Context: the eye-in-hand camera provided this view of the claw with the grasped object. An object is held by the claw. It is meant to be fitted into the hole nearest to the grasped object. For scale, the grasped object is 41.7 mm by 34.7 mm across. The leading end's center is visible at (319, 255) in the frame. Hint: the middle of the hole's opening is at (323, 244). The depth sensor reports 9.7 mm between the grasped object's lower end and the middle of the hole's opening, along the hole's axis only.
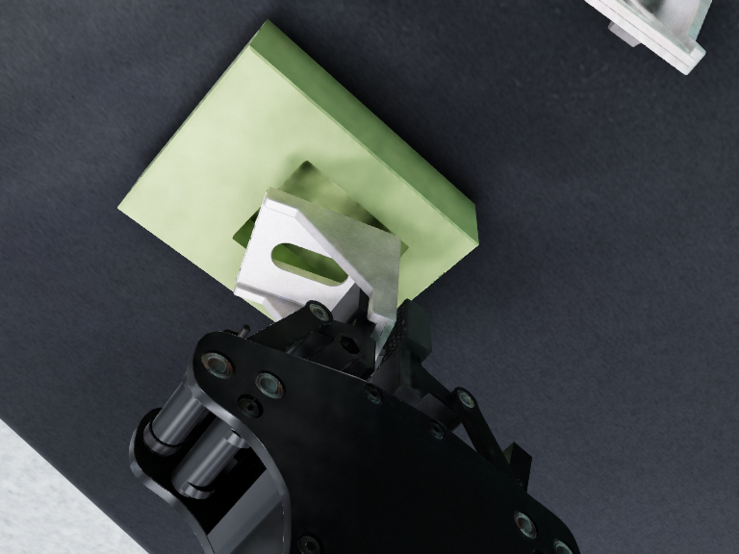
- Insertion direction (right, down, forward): [0.07, -0.56, 0.83]
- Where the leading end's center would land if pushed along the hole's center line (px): (323, 238)
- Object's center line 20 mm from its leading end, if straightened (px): (310, 295)
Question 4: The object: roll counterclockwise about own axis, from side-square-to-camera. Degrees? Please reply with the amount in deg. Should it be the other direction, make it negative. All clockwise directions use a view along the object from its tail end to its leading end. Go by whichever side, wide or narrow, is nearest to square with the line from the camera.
-7
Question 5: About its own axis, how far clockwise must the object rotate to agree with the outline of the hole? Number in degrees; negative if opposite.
21
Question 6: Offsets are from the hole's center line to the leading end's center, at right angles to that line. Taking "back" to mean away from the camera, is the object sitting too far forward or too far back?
too far forward
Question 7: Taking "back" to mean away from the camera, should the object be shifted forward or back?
back
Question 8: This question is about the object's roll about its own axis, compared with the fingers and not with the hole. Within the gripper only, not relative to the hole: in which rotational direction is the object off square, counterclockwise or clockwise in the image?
Counterclockwise
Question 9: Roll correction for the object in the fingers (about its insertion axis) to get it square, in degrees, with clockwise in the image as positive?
14°
